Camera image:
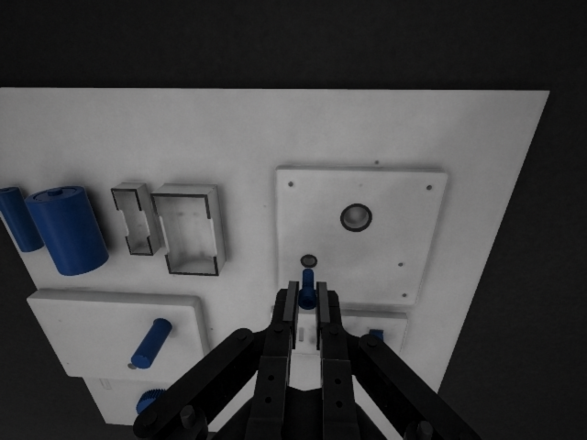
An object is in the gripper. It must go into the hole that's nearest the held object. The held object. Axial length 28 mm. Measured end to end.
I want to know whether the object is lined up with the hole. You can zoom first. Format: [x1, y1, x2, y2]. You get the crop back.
[260, 220, 360, 320]
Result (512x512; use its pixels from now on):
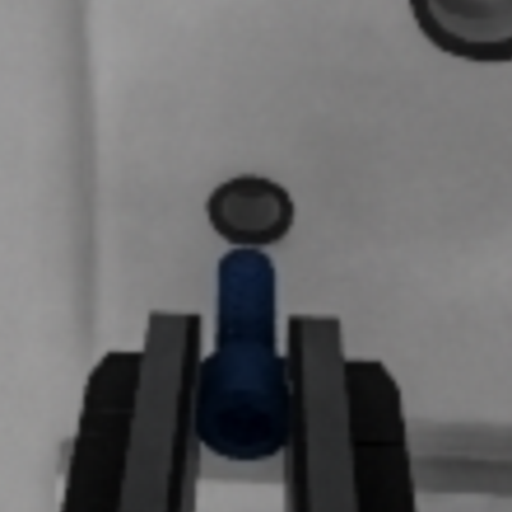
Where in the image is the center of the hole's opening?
(250, 211)
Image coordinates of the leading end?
(246, 269)
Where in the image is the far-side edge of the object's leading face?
(245, 291)
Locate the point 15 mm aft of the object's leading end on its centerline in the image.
(244, 347)
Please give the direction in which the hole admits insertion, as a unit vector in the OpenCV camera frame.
[0.07, -0.44, 0.89]
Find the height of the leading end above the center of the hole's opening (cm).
1.39
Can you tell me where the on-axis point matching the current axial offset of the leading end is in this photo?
(249, 268)
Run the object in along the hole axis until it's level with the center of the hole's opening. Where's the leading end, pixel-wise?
(248, 212)
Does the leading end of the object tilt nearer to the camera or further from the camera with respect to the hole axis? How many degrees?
5 degrees nearer
